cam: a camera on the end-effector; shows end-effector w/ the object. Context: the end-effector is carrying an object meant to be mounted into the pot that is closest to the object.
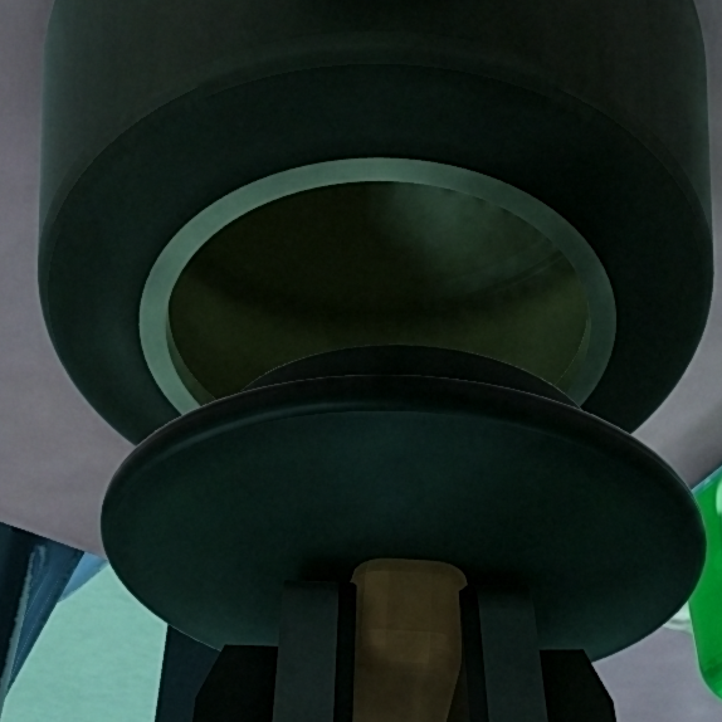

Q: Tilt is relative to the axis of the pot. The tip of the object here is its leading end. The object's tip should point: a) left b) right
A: a
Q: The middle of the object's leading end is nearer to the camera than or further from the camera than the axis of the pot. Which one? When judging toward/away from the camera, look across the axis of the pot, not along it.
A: Nearer
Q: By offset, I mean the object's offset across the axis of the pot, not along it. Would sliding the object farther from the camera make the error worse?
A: No
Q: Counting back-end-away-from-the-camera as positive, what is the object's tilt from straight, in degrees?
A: 4 degrees
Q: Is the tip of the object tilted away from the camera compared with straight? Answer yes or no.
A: no
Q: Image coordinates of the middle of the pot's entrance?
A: (379, 345)
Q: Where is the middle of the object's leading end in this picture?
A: (407, 462)
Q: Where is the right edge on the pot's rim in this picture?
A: (591, 342)
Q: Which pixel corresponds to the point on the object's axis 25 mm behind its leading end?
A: (396, 685)
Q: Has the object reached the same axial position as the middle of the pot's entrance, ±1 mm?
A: No
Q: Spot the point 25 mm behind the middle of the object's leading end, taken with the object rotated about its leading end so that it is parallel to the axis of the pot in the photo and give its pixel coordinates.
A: (413, 676)
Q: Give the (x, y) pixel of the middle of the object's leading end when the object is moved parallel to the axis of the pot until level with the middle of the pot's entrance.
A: (403, 303)
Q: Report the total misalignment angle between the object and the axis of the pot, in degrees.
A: 6°
